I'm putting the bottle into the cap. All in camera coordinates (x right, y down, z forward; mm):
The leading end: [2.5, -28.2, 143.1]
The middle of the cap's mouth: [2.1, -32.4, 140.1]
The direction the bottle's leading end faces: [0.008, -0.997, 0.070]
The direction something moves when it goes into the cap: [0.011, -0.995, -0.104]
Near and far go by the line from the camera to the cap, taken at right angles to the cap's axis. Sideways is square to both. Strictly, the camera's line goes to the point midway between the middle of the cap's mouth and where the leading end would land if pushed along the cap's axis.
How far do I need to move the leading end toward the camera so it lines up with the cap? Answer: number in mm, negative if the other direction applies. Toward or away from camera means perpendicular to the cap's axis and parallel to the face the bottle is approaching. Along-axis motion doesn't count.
+2.5
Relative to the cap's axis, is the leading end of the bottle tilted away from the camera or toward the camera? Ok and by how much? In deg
Away, 10°
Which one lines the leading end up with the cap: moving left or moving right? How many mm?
Left, 0.5 mm
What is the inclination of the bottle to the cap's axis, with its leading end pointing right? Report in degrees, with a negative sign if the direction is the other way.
0
